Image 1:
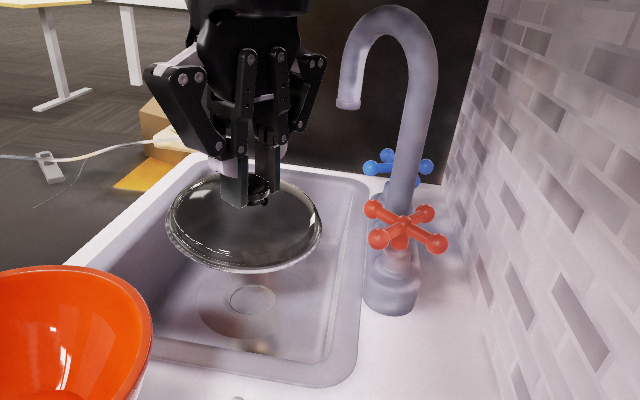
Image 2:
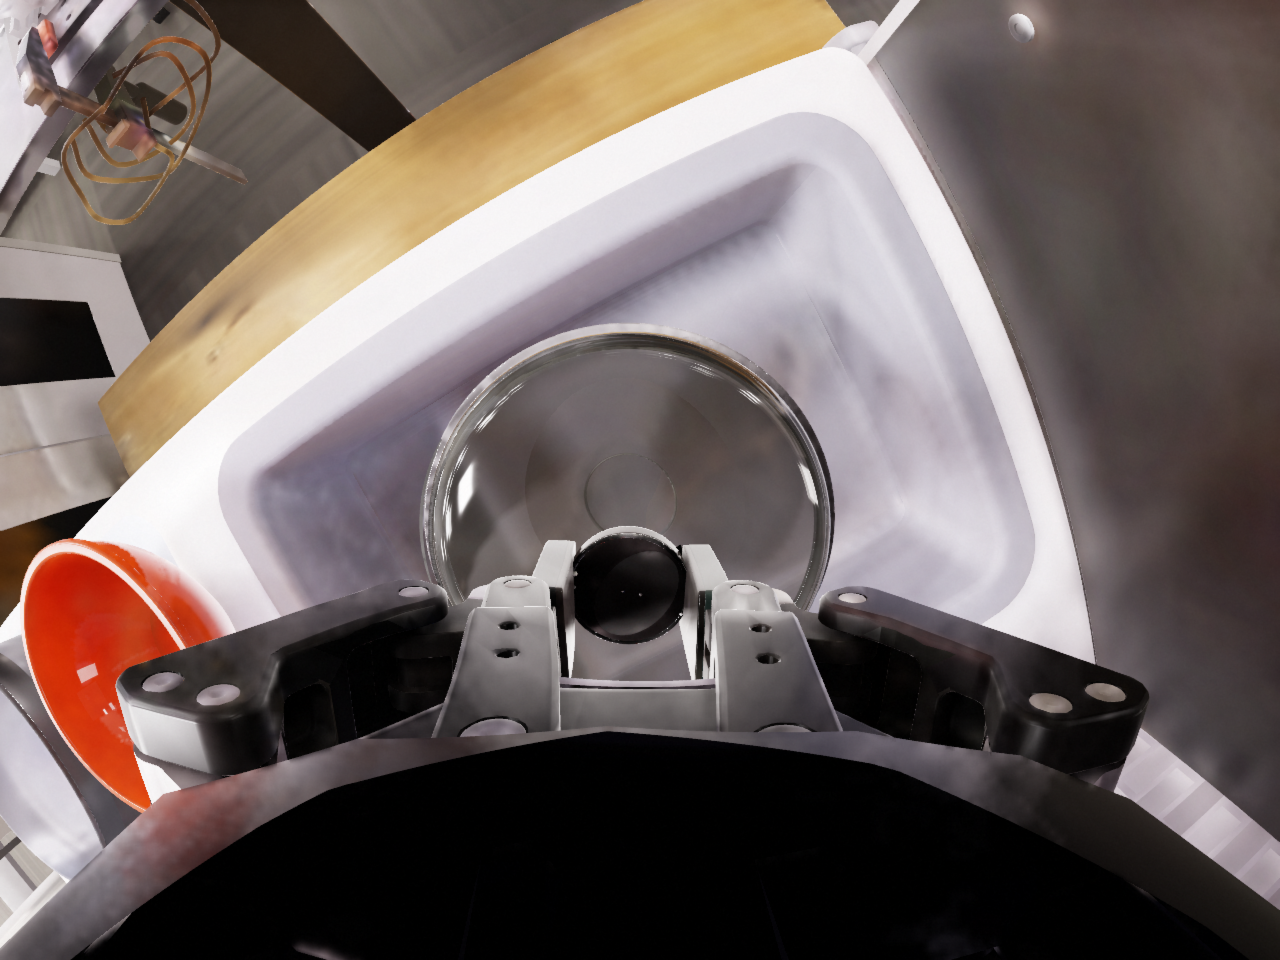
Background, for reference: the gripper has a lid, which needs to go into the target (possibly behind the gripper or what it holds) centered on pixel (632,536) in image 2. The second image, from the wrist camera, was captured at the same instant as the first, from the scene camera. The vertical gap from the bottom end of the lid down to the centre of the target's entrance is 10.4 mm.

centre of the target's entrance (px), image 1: (250, 232)
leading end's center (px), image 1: (247, 221)
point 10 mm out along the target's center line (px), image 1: (250, 222)
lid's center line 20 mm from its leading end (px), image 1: (248, 200)
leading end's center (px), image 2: (629, 536)
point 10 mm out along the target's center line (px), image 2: (632, 545)
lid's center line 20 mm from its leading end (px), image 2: (628, 564)
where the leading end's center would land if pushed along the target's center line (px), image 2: (629, 527)
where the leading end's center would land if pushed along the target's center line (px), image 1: (247, 231)
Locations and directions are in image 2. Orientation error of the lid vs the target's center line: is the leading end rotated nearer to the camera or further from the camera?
nearer
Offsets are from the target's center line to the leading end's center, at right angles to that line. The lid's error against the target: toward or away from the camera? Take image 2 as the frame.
Toward
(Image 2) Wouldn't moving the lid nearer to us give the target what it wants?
No
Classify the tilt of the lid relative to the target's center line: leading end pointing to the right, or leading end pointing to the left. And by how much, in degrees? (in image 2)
0°
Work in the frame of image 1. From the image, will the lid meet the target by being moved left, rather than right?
No
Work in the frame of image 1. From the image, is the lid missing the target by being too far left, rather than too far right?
Yes
